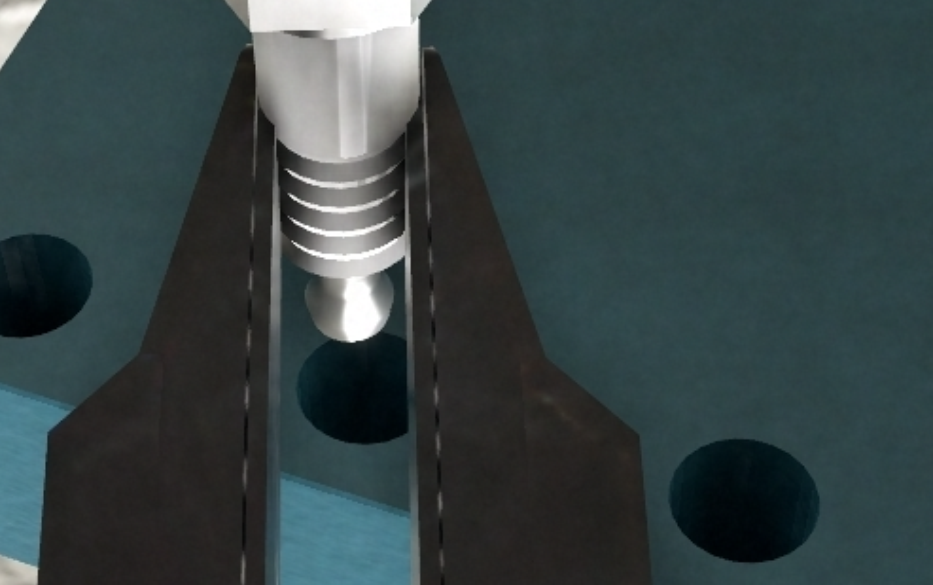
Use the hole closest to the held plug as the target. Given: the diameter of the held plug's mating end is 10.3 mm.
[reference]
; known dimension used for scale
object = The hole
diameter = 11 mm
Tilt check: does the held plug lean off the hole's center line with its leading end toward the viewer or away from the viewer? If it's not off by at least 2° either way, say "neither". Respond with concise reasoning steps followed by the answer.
Leading end at (350, 311)
20 mm back along its center line: (340, 119)
If it were straight, that would be at (336, 121)
The difference has a component of 2.0 px away from the viewer
At about 11.23 px/mm, that's 2.0 / 11.23 = 0.2 mm
Its back end leans asin(0.2 / 20) = 1° that way, so its leading end points toward the viewer
Answer: neither
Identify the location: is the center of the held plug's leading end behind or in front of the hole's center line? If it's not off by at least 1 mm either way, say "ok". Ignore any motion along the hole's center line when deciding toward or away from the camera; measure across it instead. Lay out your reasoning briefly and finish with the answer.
Leading end at (350, 311), hole at (366, 386)
Gap along the axis ≈ 15.7 mm
Pushed straight in, it lands at (359, 436)
Its miss has a component of 49.4 px toward the viewer
Scale that way ≈ 10.42 px/mm
Offset = 49.4 / 10.42 = 4.7 mm
Answer: In front
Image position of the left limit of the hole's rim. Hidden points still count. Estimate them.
(295, 391)
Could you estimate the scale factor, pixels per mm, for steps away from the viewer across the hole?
10.2
